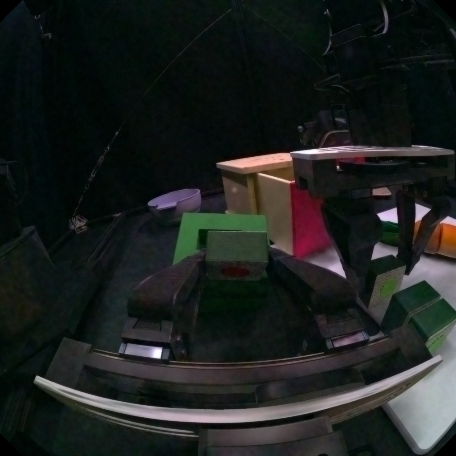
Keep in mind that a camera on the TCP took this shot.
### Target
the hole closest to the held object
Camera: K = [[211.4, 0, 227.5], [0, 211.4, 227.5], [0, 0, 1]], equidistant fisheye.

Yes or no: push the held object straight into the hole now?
No. Tilt the held object's rear end 11° farther from the camera, pivoting on its leading end. Move the held object 12.0 mm left and 26.9 mm farther from the camera. Then slide it straight in.
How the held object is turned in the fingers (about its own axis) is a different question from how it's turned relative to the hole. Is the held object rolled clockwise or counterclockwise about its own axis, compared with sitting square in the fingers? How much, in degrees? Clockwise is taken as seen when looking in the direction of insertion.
clockwise, 2°
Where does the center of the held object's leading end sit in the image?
(234, 266)
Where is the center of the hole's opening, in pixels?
(220, 240)
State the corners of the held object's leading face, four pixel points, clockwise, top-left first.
(209, 253), (258, 254), (259, 281), (208, 279)
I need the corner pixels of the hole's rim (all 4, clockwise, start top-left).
(198, 228), (243, 230), (244, 252), (195, 250)
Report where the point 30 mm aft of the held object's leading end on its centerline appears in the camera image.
(235, 250)
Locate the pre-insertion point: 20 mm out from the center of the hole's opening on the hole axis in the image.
(220, 223)
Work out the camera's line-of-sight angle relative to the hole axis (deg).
38°
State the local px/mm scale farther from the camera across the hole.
1.0
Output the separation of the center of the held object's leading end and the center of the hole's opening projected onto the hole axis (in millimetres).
3.0 mm
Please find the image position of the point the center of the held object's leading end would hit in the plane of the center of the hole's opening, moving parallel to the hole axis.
(233, 268)
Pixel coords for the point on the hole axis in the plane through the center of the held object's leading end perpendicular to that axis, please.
(220, 237)
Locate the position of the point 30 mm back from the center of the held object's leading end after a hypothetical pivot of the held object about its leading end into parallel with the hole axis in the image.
(237, 242)
